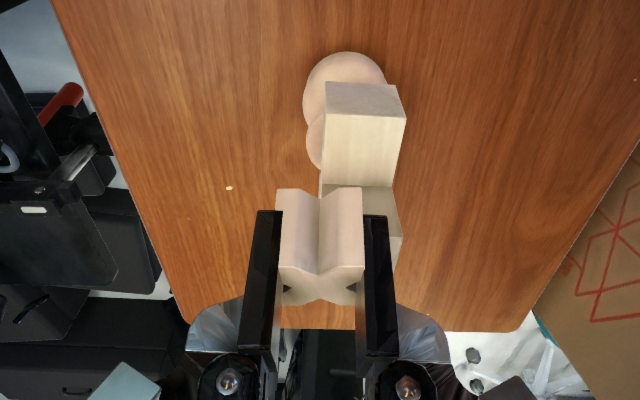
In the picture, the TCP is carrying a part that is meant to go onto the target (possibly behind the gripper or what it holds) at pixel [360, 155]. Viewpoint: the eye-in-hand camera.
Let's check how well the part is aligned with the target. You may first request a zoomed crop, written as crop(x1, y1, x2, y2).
crop(120, 0, 460, 340)
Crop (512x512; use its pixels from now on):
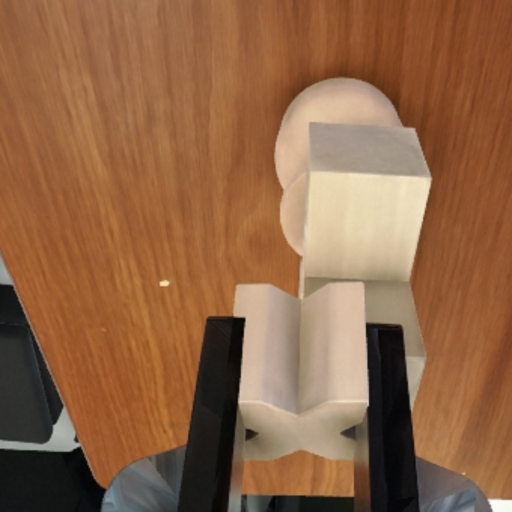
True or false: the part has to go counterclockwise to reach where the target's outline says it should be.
False.
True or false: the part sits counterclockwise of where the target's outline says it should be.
True.
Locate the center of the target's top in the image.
(362,234)
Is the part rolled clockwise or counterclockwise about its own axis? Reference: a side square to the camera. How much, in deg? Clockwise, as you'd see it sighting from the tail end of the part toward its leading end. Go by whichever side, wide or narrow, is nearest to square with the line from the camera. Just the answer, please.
Counterclockwise, 4°
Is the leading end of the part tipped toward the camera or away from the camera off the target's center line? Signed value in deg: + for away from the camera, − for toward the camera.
-11
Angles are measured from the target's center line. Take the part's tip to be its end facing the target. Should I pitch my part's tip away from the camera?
Yes.
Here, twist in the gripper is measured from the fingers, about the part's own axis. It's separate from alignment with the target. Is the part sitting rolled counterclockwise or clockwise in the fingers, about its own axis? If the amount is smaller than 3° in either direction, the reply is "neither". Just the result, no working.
Counterclockwise
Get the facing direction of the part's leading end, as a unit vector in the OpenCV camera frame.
[0.03, -0.79, 0.61]
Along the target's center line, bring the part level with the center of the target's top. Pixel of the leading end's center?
(305,218)
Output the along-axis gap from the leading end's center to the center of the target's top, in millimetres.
37.4 mm
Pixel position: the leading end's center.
(302,319)
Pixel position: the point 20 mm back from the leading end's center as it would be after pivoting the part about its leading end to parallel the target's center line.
(300,396)
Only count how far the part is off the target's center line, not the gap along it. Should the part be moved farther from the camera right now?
Yes
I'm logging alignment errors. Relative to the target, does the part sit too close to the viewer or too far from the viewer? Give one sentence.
It sits too close to the viewer.
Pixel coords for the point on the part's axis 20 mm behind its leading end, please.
(300,409)
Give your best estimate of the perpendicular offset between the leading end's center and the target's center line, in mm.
15.3 mm
